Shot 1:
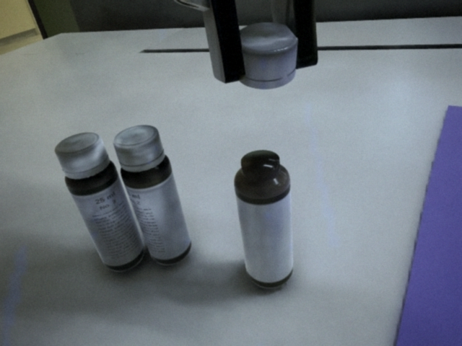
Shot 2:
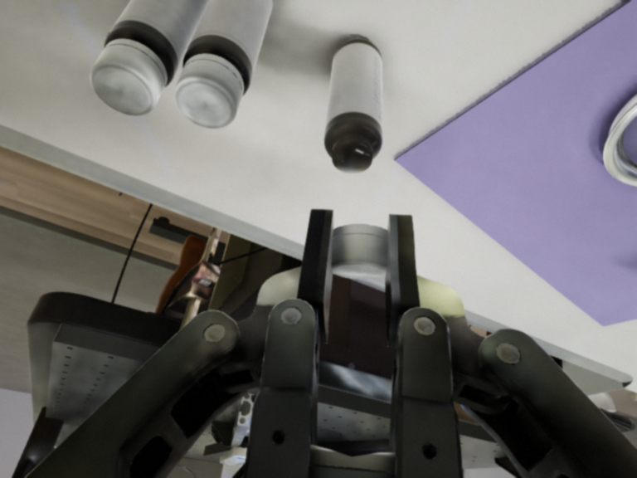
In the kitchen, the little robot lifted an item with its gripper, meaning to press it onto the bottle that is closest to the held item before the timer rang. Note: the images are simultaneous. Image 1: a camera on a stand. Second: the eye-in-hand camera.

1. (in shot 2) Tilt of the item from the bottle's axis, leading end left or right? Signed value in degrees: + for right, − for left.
0
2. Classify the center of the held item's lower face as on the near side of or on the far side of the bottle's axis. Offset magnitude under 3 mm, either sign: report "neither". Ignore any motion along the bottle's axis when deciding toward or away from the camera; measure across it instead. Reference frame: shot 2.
neither
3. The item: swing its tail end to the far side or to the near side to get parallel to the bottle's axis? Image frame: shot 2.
near side
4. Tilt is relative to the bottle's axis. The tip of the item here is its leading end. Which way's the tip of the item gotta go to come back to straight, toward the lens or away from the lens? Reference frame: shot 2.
Away
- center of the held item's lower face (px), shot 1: (265, 72)
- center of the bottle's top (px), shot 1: (260, 159)
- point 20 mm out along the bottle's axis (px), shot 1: (256, 115)
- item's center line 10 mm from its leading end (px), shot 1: (265, 46)
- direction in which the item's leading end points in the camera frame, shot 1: [0.06, 0.66, 0.75]
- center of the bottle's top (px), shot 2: (352, 159)
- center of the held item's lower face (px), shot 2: (361, 234)
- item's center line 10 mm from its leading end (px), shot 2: (360, 262)
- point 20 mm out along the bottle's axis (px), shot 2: (349, 198)
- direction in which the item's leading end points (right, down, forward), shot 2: [0.08, -0.94, 0.33]
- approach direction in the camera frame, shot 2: [0.08, -0.82, 0.56]
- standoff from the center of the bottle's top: 36 mm
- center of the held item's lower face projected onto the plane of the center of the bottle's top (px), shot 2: (363, 160)
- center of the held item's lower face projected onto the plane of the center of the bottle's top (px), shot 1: (270, 157)
